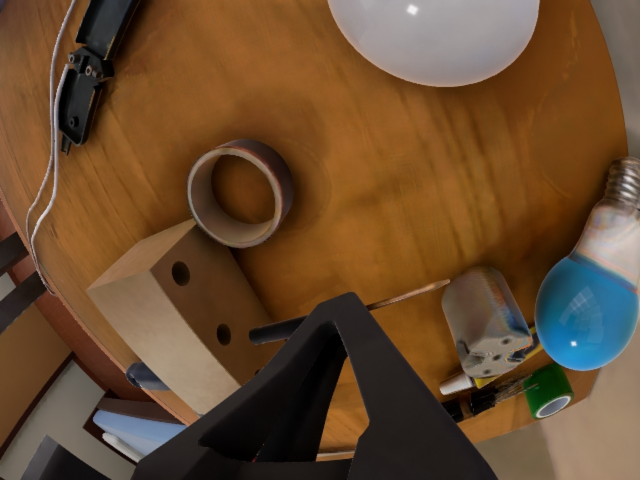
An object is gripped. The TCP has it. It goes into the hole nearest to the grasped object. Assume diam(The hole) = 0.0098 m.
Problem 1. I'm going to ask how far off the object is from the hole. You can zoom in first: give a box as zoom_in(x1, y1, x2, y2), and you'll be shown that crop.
zoom_in(180, 270, 340, 430)
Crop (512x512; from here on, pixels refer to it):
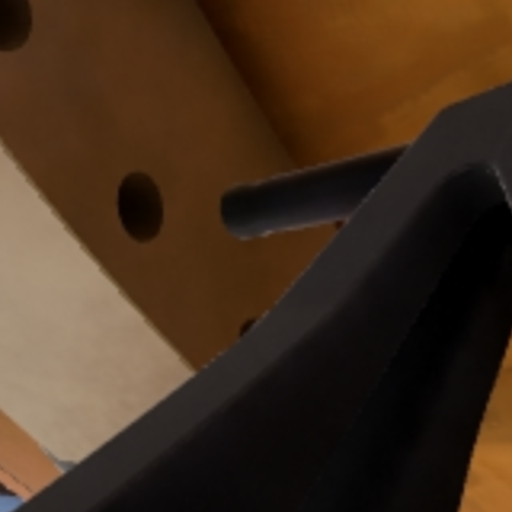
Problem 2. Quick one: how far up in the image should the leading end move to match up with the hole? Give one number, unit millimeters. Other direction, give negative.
2.1
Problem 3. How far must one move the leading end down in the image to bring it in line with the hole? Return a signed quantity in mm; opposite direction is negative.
-2.1
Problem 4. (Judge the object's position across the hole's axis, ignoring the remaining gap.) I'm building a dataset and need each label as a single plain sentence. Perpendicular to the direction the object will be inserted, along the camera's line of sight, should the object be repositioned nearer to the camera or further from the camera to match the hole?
It should be repositioned nearer to the camera.
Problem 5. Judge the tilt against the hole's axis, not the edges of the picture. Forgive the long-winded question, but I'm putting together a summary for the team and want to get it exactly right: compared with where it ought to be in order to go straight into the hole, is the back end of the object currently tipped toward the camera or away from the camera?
Toward
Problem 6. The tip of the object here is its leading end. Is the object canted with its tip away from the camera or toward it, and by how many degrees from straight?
Tip away from the camera, 12°
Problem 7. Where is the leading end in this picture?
(236, 212)
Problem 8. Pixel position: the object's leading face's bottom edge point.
(242, 240)
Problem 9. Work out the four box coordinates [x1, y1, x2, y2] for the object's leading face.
[216, 185, 256, 240]
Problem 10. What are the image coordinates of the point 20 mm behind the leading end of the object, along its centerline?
(354, 186)
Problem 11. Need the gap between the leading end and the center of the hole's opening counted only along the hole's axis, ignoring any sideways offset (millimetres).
14.1 mm
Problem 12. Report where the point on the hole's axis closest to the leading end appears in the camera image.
(224, 198)
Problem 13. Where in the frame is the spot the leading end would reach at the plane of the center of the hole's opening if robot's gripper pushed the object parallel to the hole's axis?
(153, 220)
